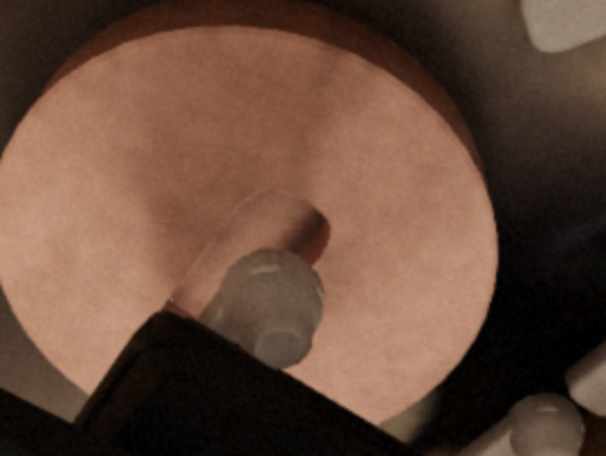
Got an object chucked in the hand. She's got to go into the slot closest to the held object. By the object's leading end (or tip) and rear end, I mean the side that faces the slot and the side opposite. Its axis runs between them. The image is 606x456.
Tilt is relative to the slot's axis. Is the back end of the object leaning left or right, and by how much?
Right, 10°

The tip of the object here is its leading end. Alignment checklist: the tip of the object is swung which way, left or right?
left

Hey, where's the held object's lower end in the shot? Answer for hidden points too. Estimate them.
[229, 333]

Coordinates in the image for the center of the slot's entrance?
[240, 277]

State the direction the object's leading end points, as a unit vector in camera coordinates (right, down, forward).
[-0.11, -0.64, 0.76]

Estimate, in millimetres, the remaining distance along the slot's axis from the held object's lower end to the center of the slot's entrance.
19 mm

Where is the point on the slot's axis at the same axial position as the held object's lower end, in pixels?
[230, 332]
